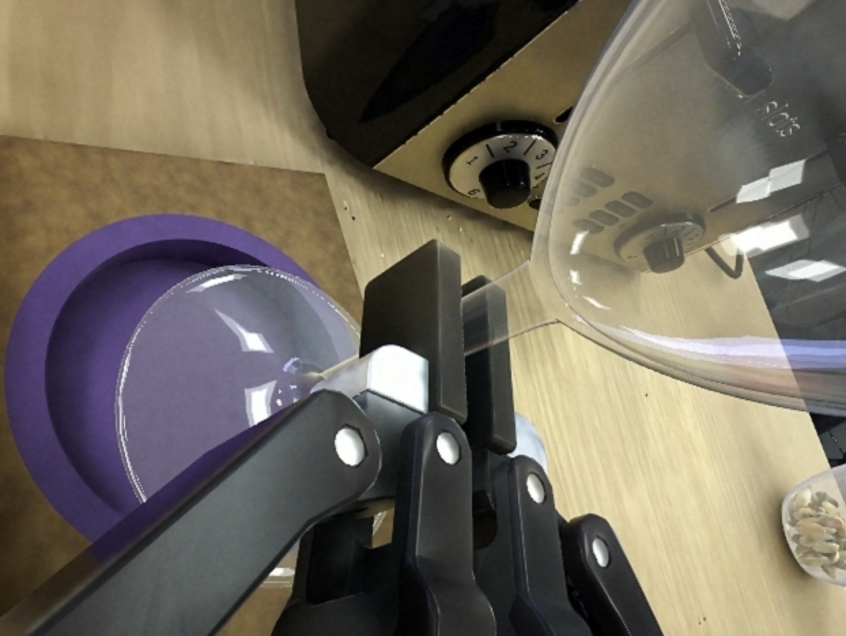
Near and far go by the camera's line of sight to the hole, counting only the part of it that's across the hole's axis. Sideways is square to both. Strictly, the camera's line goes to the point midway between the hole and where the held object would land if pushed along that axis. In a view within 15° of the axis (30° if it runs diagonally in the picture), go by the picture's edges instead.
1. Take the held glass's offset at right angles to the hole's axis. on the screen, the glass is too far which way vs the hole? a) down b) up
a

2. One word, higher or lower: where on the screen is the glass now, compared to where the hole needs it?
lower

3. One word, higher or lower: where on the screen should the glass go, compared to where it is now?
higher

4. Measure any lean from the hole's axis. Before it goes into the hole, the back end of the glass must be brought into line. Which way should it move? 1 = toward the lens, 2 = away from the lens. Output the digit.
1

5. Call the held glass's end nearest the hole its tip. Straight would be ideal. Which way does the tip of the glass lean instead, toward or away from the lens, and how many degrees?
Toward the lens, 3°

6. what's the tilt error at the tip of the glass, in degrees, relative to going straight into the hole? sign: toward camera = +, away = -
+3°

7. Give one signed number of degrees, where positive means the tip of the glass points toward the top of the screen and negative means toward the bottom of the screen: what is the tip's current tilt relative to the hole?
2

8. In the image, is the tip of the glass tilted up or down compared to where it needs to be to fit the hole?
up

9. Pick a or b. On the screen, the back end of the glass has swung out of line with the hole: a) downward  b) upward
a
